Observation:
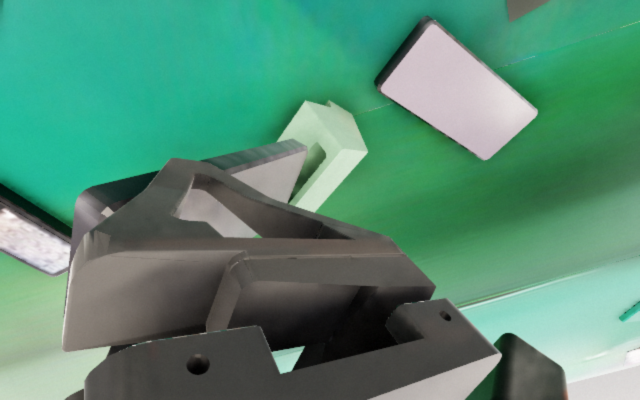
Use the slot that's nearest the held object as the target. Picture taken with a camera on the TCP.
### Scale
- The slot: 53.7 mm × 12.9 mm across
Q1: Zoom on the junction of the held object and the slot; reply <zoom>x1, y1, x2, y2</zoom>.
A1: <zoom>120, 50, 430, 360</zoom>
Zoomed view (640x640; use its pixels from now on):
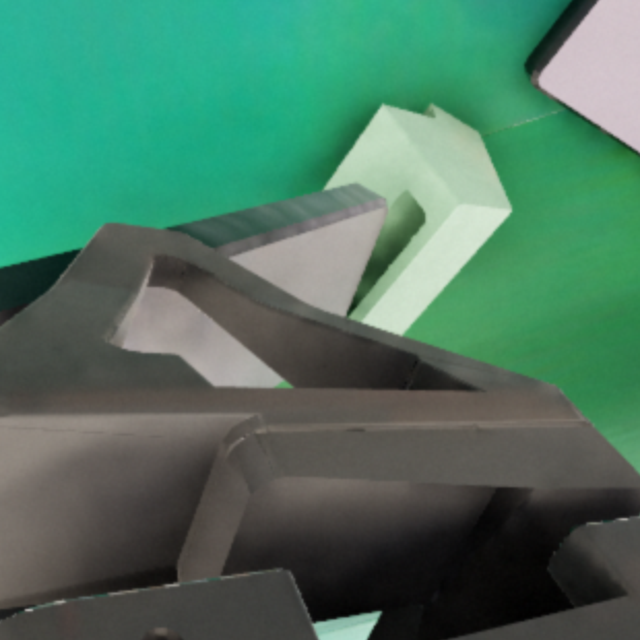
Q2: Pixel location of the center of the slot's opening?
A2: (366, 265)
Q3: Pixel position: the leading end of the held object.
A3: (345, 270)
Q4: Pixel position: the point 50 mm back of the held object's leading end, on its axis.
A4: (241, 317)
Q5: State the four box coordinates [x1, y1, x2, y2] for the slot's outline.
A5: [312, 186, 429, 337]
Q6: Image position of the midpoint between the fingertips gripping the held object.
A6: (109, 362)
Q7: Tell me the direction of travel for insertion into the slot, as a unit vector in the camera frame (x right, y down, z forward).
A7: [0.62, -0.04, 0.78]
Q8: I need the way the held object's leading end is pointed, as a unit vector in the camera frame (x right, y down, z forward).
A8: [0.40, -0.26, 0.88]
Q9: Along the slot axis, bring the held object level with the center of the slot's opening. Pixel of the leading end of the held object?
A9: (375, 270)
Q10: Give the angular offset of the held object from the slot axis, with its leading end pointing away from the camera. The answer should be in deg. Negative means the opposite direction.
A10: 14
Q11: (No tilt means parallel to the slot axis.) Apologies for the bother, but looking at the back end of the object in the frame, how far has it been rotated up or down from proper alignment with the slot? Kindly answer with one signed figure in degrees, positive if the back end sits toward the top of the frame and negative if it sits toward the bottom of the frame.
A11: -13°
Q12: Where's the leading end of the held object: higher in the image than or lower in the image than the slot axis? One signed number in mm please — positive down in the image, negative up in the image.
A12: 1.4
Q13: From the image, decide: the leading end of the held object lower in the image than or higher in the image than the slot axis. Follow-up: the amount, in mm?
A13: Lower, 1.4 mm
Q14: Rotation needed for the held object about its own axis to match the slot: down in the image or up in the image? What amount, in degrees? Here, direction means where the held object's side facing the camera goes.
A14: Down, 16 deg
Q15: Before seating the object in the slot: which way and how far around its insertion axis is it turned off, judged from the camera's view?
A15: counterclockwise 16°
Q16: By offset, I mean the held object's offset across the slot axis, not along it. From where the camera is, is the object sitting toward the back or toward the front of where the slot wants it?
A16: front
